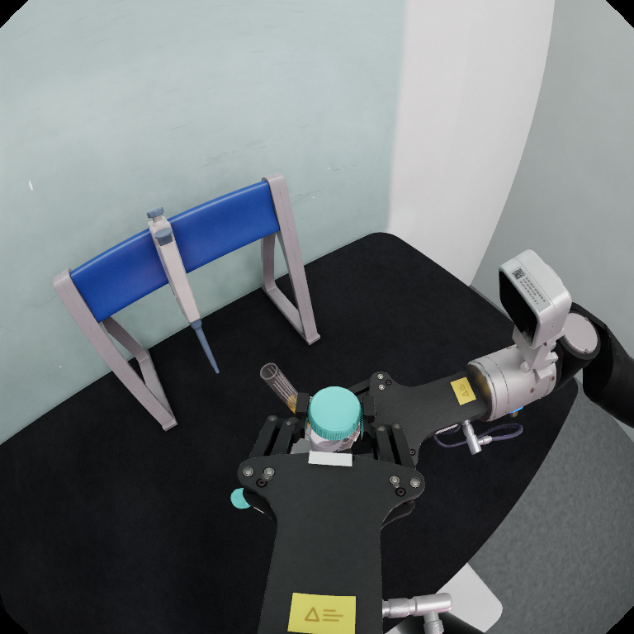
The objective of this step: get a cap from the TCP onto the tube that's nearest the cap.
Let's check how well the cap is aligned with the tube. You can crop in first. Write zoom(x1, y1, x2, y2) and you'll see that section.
zoom(280, 380, 380, 480)
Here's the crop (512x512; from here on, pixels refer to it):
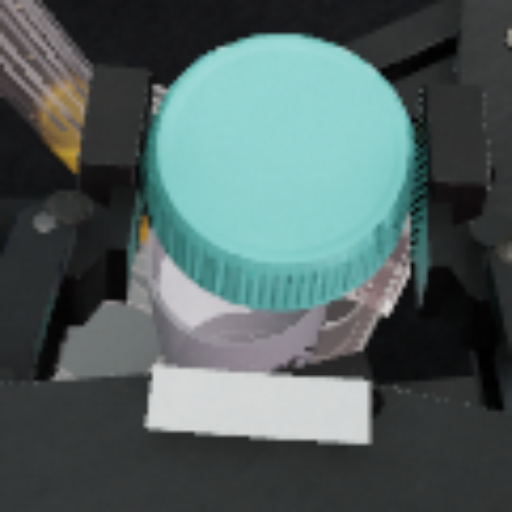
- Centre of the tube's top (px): (240, 256)
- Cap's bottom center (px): (277, 188)
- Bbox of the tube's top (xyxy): [144, 168, 337, 348]
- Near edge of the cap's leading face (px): (267, 311)
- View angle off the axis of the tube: 17.0 degrees
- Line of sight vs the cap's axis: 22.3 degrees
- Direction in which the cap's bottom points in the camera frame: [0.00, 0.66, 0.75]
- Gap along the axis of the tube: 27.1 mm
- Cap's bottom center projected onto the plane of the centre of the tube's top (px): (270, 249)
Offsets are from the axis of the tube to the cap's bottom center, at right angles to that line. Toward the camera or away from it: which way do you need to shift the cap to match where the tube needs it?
Toward
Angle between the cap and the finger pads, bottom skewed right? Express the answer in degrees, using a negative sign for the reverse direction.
+1.3
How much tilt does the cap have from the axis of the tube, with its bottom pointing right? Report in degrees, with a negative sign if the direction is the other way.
-0.2
